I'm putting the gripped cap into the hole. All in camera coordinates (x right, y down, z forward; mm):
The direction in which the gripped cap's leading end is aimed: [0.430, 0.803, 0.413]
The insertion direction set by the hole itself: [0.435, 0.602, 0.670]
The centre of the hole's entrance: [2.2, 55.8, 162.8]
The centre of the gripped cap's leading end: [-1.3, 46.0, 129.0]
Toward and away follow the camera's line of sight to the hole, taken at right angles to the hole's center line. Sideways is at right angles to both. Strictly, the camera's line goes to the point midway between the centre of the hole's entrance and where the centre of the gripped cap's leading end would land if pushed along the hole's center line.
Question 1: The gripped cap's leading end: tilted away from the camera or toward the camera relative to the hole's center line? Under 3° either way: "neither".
toward
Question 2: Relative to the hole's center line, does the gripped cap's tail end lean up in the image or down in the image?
up
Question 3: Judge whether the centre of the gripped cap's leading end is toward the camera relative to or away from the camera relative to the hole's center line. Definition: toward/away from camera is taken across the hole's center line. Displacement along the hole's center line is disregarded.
toward
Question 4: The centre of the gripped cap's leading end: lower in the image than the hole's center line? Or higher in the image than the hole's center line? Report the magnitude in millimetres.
lower, 3.6 mm
